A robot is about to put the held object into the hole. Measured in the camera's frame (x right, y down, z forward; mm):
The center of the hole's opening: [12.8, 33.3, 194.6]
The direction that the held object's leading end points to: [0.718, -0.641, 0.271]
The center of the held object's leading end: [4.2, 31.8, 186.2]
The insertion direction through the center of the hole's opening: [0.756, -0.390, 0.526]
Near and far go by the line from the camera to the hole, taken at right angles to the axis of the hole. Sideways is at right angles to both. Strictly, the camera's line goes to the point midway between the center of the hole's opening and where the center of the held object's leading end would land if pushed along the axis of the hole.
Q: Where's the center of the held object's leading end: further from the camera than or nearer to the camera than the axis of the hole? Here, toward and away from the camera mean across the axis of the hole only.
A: nearer

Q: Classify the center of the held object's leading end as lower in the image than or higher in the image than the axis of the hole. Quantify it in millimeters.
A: 4.5 mm higher

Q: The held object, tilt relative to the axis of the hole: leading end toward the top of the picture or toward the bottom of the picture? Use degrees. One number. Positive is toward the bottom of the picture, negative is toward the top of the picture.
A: -10.7

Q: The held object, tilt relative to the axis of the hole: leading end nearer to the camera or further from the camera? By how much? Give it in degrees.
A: 17.8° nearer
